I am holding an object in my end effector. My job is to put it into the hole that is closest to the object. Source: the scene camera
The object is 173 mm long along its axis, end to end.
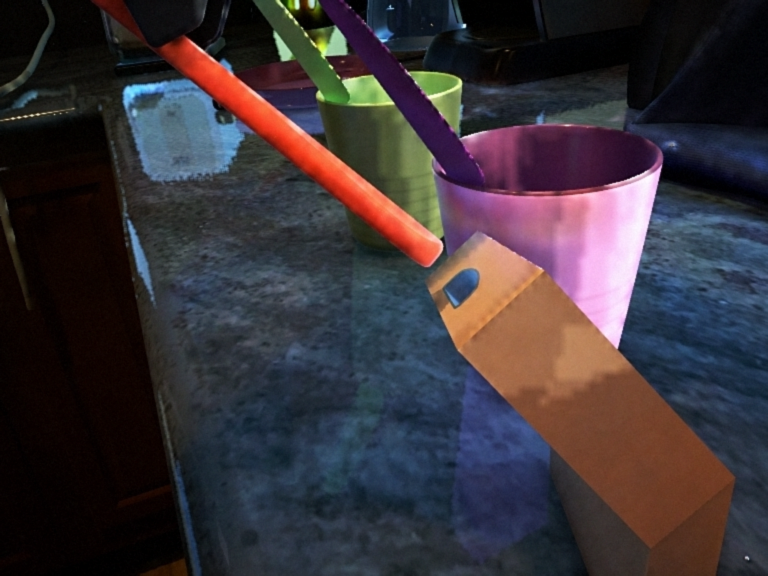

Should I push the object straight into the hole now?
No. Swing the object's rear end 8° right, pivoting on its leading end. Then guide it straight in.
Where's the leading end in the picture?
(436, 257)
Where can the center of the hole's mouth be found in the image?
(462, 284)
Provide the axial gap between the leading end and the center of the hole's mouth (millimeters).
9.0 mm
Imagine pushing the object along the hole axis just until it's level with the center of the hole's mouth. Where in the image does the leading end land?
(462, 284)
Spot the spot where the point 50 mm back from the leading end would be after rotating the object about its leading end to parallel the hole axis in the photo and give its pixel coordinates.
(283, 95)
